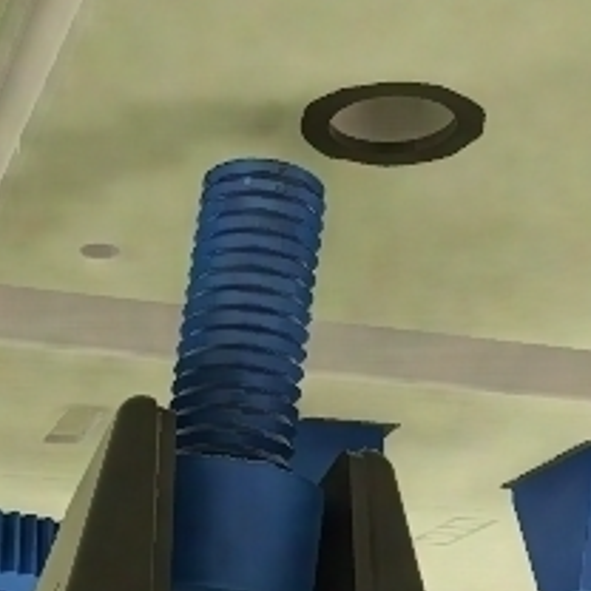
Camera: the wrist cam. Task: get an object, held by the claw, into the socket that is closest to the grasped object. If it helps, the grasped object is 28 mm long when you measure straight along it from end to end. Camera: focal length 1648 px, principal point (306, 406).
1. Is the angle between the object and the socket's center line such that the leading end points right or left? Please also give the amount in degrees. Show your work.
Leading end at (265, 186)
20 mm back along its center line: (228, 477)
If it were straight, that would be at (268, 480)
The difference has a component of 39.6 px left
At about 16.07 px/mm, that's 39.6 / 16.07 = 2.5 mm
Its tail end leans asin(2.5 / 20) = 7° that way, so its leading end points right
=> 7° right

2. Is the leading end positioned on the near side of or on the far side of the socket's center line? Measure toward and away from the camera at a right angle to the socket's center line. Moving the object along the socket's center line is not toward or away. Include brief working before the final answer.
Leading end at (265, 186), socket at (392, 125)
Gap along the axis ≈ 6.1 mm
Pushed straight in, it lands at (264, 102)
Its miss has a component of 26.5 px to the near side
Scale that way ≈ 6.77 px/mm
Offset = 26.5 / 6.77 = 3.9 mm
=> Near side

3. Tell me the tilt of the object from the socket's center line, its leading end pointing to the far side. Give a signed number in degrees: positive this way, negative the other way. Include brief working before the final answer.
If it were straight, the object would be seen about 65° from end-on
It's seen about 64° from end-on
Its tail end leans 65 - 64 = 1° to the near side, so its leading end points to the far side
=> +1

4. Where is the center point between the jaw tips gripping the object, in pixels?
(237, 479)

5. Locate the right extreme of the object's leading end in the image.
(329, 191)

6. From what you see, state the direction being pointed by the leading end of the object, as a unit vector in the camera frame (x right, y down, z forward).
[0.11, -0.94, 0.31]
